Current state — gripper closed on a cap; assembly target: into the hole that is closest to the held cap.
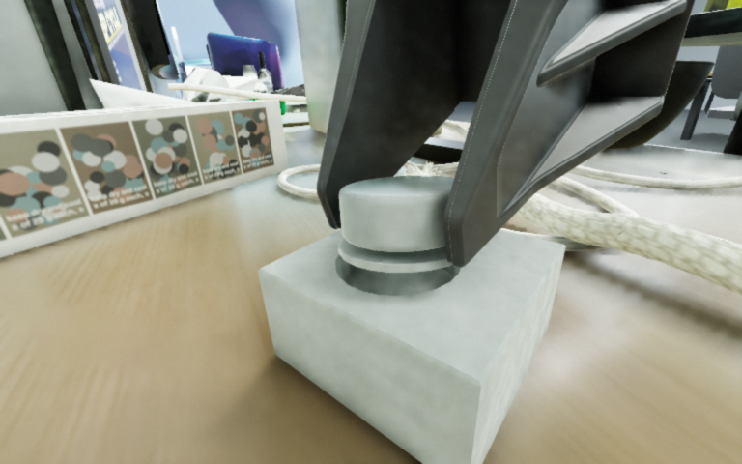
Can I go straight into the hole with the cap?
No. Swing the cap's upper end 7° toward the viewer, pivoting on its bottom. Move the cap 2 mm to the left and 5 mm away from the viewer. Then push it straight in.
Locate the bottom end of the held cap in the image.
(405, 245)
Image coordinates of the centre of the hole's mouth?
(398, 258)
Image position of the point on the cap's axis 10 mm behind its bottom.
(404, 202)
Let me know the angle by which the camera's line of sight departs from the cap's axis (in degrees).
70
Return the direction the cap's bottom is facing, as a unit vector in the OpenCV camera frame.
[0.05, 0.96, 0.29]
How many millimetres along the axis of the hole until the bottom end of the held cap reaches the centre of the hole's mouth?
6 mm
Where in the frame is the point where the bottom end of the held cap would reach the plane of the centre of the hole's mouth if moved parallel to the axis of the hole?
(405, 267)
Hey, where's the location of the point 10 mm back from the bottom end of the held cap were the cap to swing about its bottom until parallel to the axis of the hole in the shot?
(405, 204)
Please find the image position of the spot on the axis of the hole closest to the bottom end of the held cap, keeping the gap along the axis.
(397, 237)
